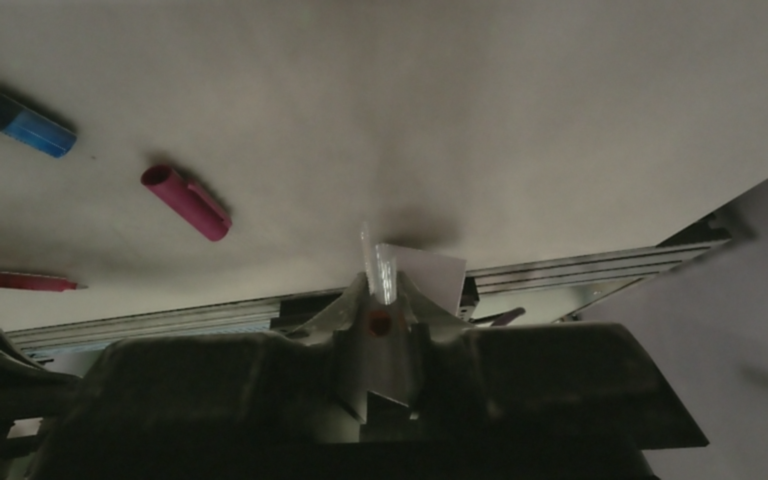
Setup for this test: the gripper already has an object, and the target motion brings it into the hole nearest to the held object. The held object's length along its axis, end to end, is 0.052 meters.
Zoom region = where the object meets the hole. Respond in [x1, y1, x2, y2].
[270, 220, 420, 370]
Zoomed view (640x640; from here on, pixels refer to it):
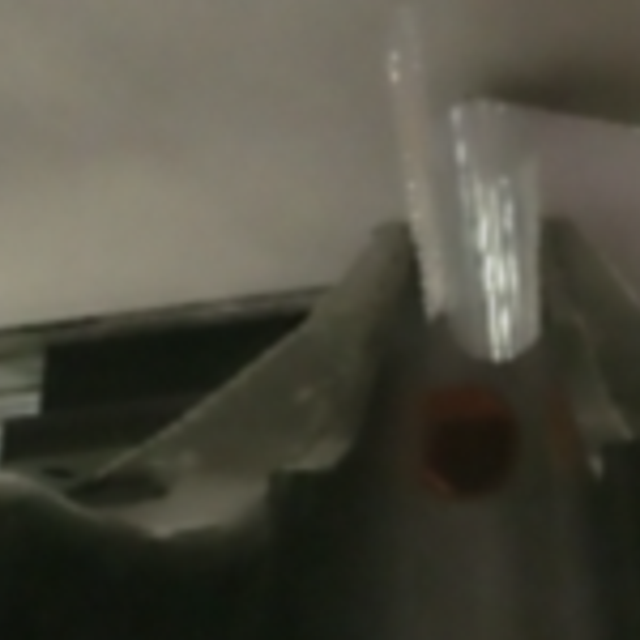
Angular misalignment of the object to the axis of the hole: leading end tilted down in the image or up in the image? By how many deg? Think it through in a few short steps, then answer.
Leading end at x=484, y=316
50 mm back along its center line: x=457, y=45
If it were straight, that would be at x=363, y=171
The difference has a component of 129.4 px up in the image
At about 9.43 px/mm, that's 129.4 / 9.43 = 13.7 mm
Its back end leans asin(13.7 / 50) = 16° that way, so its leading end points down in the image
So: 16 degrees down
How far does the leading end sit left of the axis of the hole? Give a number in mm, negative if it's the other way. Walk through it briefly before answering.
Leading end at x=484, y=316, hole at x=453, y=438
Gap along the axis ≈ 8.0 mm
Pushed straight in, it lands at x=497, y=332
Its miss has a component of 43.9 px right
Scale that way ≈ 7.23 px/mm
Offset = 43.9 / 7.23 = 6.1 mm
So: -6.1
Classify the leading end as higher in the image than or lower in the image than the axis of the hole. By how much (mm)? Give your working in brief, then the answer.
Leading end at x=484, y=316, hole at x=453, y=438
Gap along the axis ≈ 8.0 mm
Pushed straight in, it lands at x=497, y=332
Its miss has a component of 103.4 px up in the image
Scale that way ≈ 7.5 px/mm
Offset = 103.4 / 7.5 = 13.8 mm
So: 13.8 mm higher
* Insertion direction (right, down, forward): [0.22, 0.45, 0.87]
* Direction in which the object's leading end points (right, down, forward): [0.05, 0.68, 0.73]
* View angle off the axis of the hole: 17 degrees
